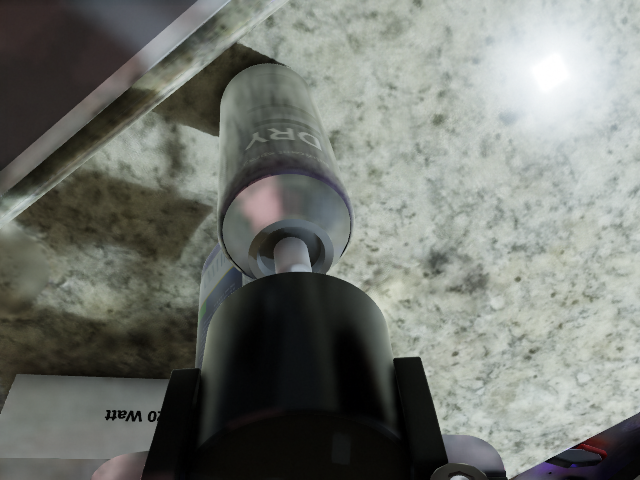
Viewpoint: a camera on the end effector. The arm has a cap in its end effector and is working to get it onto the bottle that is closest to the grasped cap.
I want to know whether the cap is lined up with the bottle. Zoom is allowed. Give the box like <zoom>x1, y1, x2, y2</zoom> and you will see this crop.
<zoom>170, 160, 490, 480</zoom>
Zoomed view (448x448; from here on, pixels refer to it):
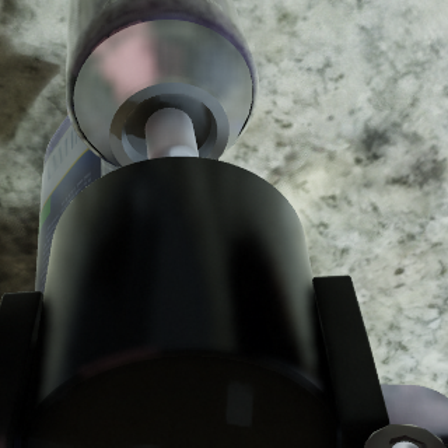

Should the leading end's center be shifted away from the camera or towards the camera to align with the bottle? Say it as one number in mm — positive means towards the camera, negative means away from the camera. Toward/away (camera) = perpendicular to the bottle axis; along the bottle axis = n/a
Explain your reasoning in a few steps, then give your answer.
Leading end at (179,257), bottle at (175,167)
Gap along the axis ≈ 31.5 mm
Pushed straight on, it lands at (166,166)
Its miss has a component of 2.5 px towards the camera
Scale that way ≈ 3.45 px/mm
Offset = 2.5 / 3.45 = 0.7 mm
Final answer: -0.7

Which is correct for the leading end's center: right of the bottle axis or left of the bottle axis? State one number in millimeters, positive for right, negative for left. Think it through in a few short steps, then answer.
Leading end at (179,257), bottle at (175,167)
Gap along the axis ≈ 31.5 mm
Pushed straight on, it lands at (166,166)
Its miss has a component of 8.2 px left
Scale that way ≈ 4.27 px/mm
Offset = 8.2 / 4.27 = 1.9 mm
Final answer: -1.9
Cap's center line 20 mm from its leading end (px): (180,332)
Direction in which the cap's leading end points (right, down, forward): [-0.04, -0.56, 0.83]
